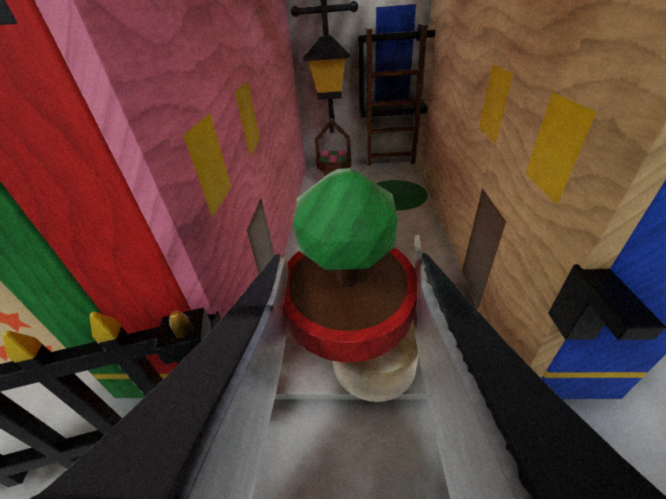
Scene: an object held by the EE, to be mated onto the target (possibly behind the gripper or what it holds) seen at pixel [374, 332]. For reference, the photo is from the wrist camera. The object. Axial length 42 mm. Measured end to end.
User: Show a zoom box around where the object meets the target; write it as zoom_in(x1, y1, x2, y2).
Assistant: zoom_in(160, 110, 530, 480)
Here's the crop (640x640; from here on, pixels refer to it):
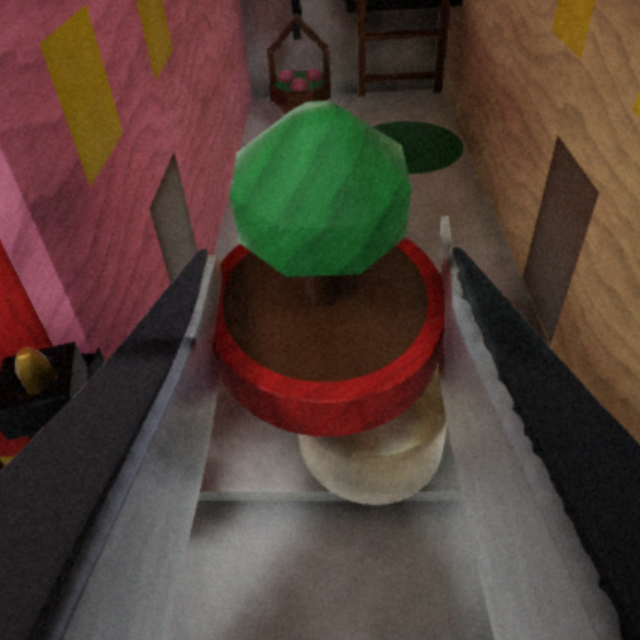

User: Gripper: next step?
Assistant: Swing the object's rear end 5.6° further from the camera, pivoting on its leading end. Shift the object 8.0 mm to the right and 3.0 mm further from the camera. Then slide it straight on.
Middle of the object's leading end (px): [325, 331]
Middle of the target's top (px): [370, 385]
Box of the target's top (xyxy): [295, 329, 448, 454]
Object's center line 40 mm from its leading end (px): [317, 129]
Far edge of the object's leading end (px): [327, 252]
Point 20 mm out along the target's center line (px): [372, 312]
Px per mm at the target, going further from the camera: 4.3
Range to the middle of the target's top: 11.1 cm
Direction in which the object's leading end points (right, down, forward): [0.06, 0.72, 0.69]
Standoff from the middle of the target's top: 18.5 mm
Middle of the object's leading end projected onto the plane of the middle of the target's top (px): [329, 398]
